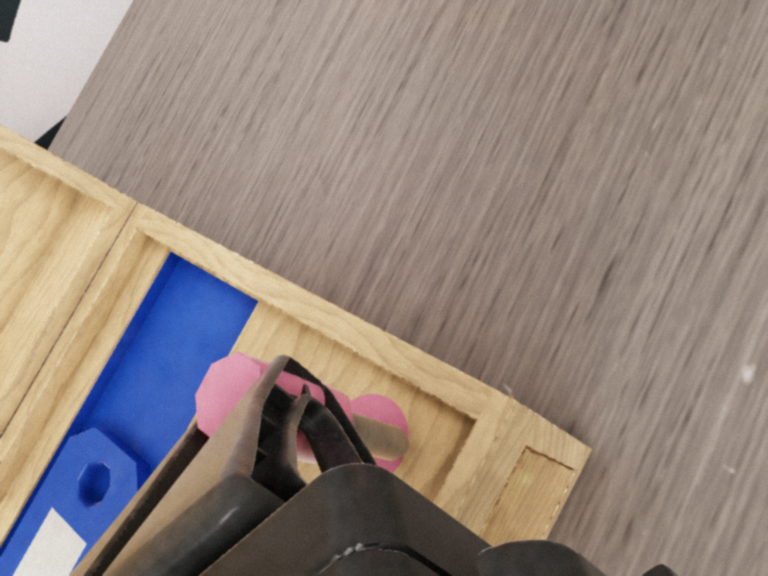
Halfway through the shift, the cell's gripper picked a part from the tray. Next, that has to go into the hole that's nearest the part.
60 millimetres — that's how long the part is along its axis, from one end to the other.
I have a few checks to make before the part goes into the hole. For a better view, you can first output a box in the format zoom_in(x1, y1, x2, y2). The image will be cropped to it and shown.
zoom_in(320, 370, 520, 570)
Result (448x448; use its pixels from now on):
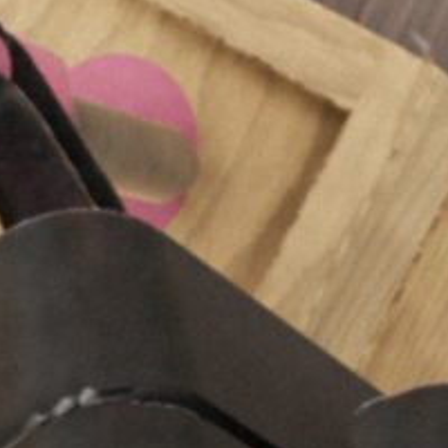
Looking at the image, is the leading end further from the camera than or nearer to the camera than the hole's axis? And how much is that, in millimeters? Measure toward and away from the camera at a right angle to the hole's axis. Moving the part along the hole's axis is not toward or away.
9.8 mm nearer
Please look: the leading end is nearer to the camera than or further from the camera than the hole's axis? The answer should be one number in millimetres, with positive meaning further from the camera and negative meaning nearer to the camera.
-9.8
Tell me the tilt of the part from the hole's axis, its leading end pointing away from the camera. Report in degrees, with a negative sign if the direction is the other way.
-4
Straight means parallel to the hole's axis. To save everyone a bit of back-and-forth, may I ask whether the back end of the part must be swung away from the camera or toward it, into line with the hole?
Toward
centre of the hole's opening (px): (108, 152)
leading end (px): (179, 169)
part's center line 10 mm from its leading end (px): (130, 155)
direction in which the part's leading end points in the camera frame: [0.51, 0.31, 0.80]
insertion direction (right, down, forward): [0.45, 0.32, 0.83]
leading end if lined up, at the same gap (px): (101, 150)
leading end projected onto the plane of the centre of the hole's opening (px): (185, 170)
